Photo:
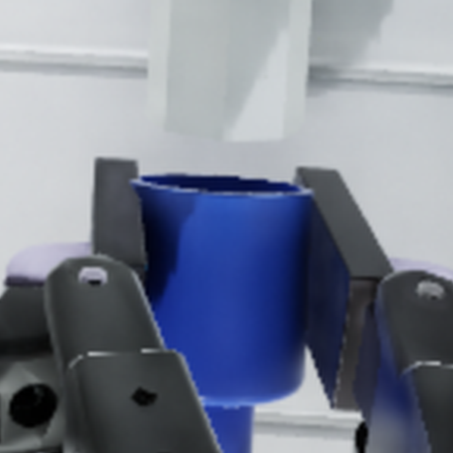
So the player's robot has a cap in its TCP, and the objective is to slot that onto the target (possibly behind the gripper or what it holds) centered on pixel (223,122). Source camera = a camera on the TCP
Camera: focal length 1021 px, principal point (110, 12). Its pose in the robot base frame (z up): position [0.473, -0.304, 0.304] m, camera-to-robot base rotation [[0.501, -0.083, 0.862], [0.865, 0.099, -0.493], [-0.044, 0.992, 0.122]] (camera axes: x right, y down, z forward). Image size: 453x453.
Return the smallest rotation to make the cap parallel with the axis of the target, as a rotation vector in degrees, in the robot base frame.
[5, 9, 0]

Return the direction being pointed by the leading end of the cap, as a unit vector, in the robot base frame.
[0.16, -0.08, -0.98]

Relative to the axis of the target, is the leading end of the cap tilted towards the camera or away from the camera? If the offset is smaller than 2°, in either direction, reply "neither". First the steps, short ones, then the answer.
Leading end at (220, 183)
30 mm back along its center line: (211, 371)
If it were straight, that would be at (209, 359)
The difference has a component of 15.1 px towards the camera
At about 2.8 px/mm, that's 15.1 / 2.8 = 5.4 mm
Its tail end leans asin(5.4 / 30) = 10° that way, so its leading end points away from the camera
=> Away

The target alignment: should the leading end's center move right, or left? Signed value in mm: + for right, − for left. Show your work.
Leading end at (220, 183), target at (223, 122)
Gap along the axis ≈ 10.1 mm
Pushed straight on, it lands at (223, 122)
Its miss has a component of 0.1 px left
Scale that way ≈ 6.26 px/mm
Offset = 0.1 / 6.26 = 0.0 mm
=> 0.0
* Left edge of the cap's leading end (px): (126, 177)
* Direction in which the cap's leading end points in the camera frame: [0.05, -1.00, 0.06]
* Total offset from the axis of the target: 0.1 mm
